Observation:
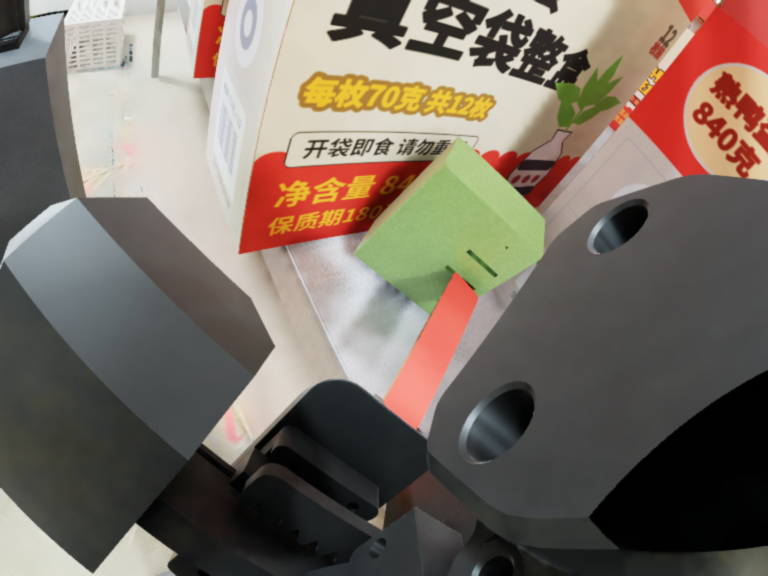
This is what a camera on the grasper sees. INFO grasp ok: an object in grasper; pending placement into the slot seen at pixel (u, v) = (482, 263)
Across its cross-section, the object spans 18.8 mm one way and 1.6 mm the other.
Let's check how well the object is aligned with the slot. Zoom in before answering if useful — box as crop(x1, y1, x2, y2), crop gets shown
crop(400, 200, 590, 390)
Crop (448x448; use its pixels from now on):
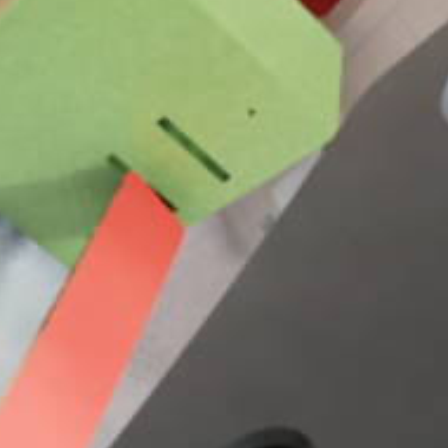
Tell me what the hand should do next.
Tilt the object's back end 6° to the right, pivoting on its leading end. Roll it 5° anticlockwise, as seen from its back end. Move the object 5 mm to the right and 13 mm nearer to the camera. Then slide it straight in.
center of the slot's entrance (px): (194, 150)
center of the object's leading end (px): (156, 199)
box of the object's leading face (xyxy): [126, 167, 186, 231]
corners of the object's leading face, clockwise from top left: (126, 170), (131, 167), (186, 228), (180, 231)
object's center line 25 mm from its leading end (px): (117, 281)
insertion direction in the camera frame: [0.34, -0.68, 0.65]
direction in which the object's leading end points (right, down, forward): [0.45, -0.63, 0.63]
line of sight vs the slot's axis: 41°
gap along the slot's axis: 4 mm
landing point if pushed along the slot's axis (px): (160, 187)
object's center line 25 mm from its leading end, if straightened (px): (130, 286)
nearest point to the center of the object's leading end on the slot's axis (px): (191, 162)
